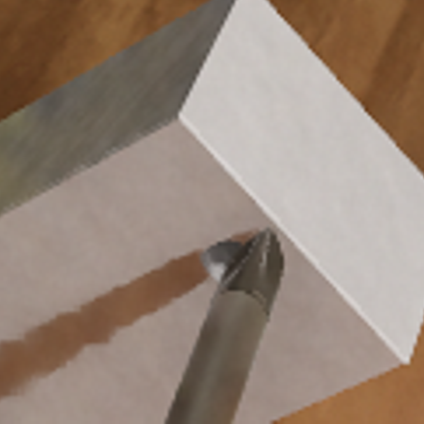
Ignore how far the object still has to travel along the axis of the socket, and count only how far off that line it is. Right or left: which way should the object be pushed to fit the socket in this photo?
It should be pushed to the left.
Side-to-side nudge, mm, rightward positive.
-2 mm
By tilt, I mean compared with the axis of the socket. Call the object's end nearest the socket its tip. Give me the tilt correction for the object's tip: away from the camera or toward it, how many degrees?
Toward the camera, 10°
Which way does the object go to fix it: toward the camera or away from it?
Away from the camera, 8 mm.
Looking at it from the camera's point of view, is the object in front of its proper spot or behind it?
front
